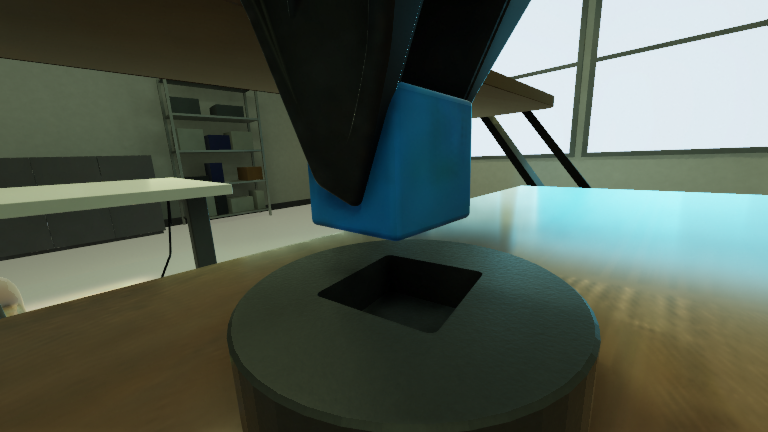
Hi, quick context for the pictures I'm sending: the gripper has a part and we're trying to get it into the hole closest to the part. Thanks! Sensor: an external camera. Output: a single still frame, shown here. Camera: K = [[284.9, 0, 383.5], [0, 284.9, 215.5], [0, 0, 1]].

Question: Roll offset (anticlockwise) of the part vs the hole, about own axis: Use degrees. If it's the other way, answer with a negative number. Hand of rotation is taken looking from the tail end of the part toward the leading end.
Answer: -9
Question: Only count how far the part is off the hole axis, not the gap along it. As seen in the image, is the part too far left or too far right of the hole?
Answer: Too far left
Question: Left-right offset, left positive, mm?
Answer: 2.7 mm
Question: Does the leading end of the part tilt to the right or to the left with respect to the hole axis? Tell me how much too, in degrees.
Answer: 0°
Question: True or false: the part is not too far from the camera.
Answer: True
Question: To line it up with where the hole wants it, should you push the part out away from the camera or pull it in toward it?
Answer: Push out
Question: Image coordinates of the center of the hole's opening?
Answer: (404, 282)
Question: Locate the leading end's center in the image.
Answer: (392, 221)
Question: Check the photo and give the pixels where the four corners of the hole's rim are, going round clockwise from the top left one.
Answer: (313, 294), (388, 254), (484, 272), (434, 335)
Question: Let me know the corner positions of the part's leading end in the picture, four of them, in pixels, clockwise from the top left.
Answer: (309, 224), (389, 208), (472, 217), (397, 244)
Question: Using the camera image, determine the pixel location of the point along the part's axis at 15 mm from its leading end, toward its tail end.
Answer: (390, 161)
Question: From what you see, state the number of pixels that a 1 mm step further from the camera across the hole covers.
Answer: 1.6
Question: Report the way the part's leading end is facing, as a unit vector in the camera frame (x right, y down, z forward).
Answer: [0.03, 0.98, 0.19]
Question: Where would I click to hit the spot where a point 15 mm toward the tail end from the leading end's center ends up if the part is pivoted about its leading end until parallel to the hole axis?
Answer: (390, 161)
